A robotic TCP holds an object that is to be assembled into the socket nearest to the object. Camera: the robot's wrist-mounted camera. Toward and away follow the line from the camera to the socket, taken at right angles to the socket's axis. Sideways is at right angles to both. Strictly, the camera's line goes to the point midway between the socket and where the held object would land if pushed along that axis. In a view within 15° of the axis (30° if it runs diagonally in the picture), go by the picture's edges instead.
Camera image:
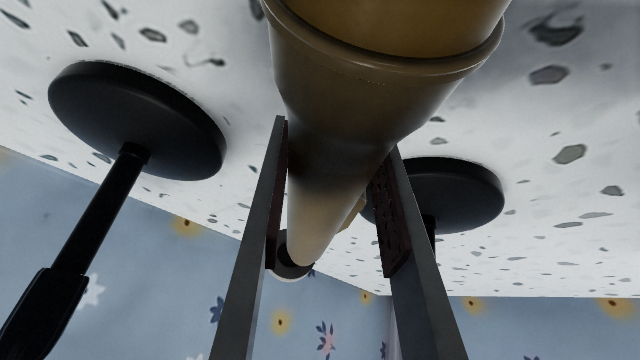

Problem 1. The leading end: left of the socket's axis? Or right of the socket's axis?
right

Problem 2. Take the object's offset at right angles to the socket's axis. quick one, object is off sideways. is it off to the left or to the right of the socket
to the right

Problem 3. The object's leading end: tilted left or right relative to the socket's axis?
right

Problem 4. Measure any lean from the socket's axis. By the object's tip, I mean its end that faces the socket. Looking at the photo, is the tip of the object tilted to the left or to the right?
To the right.
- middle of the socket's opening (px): (291, 252)
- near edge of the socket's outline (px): (284, 265)
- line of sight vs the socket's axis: 15°
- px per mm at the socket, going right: 1.2
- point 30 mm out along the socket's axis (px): (295, 242)

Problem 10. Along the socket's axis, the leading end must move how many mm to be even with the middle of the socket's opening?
Hard to tell at this size: roughly 6 to 32 mm. A closer look would settle it.
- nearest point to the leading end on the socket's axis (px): (292, 248)
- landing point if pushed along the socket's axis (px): (301, 256)
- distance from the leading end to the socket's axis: 9 mm
